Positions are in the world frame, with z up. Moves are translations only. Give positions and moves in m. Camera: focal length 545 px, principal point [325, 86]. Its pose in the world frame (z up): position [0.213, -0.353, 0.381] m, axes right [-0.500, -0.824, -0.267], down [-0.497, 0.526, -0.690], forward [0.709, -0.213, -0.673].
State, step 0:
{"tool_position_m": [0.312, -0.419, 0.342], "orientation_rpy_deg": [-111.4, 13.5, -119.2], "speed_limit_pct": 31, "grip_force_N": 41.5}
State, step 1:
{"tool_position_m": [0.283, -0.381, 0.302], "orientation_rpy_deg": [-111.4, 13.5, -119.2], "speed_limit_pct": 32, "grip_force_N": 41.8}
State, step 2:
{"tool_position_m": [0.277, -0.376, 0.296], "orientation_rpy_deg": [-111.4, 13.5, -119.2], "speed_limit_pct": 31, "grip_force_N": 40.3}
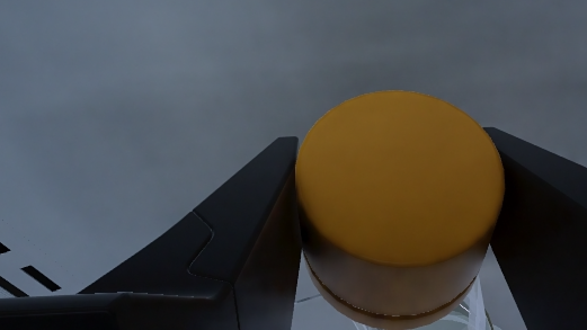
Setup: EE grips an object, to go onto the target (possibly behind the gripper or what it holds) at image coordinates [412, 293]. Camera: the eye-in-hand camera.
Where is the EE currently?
[0.277, -0.376, 0.296]
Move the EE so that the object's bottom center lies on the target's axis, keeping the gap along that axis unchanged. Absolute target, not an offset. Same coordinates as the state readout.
[0.274, -0.376, 0.296]
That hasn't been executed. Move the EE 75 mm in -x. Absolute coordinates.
[0.202, -0.376, 0.296]
